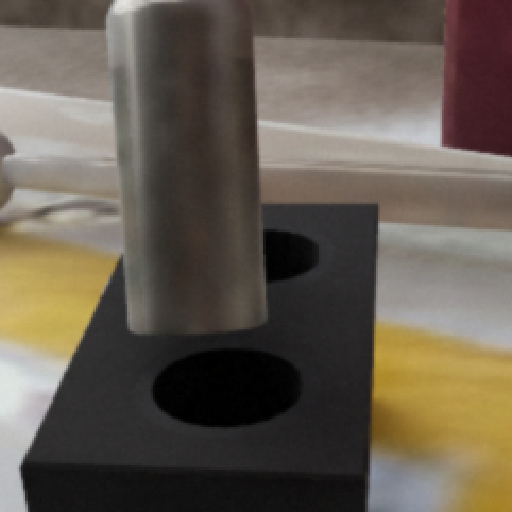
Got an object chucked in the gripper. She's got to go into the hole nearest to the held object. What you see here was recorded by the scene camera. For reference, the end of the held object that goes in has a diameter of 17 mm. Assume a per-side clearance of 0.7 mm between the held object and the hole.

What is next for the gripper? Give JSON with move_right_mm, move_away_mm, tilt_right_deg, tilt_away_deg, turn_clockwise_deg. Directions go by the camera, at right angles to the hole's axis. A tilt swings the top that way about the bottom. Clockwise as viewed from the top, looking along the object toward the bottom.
{"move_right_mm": 3.2, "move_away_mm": -4.6, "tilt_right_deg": -1, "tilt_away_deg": -22, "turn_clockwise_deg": 0}
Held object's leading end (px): [197, 327]
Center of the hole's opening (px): [227, 385]
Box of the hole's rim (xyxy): [151, 348, 303, 427]
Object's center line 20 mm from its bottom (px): [189, 158]
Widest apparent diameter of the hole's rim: 152 px
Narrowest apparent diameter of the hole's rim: 79 px
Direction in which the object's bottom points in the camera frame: [0.05, 0.98, 0.21]
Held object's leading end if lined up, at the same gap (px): [225, 344]
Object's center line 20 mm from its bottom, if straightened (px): [186, 169]
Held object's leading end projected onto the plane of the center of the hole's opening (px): [200, 368]
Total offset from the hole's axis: 6 mm
